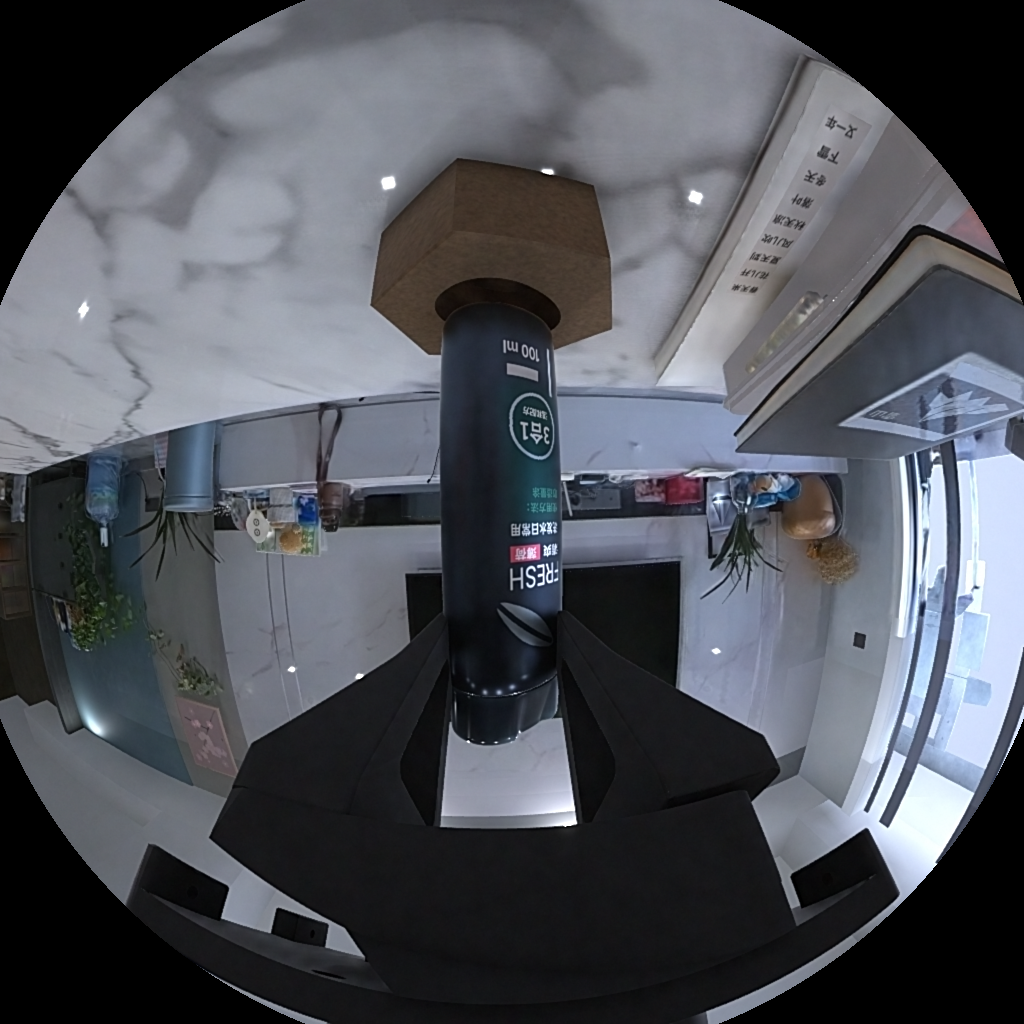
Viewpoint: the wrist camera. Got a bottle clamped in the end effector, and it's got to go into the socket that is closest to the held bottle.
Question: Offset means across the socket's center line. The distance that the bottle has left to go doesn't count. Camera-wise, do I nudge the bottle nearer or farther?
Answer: nearer
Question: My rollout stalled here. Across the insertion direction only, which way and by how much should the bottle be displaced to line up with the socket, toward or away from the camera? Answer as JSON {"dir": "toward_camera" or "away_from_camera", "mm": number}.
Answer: {"dir": "toward_camera", "mm": 3.6}
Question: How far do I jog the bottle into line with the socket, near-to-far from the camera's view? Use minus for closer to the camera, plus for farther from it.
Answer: -3.6 mm
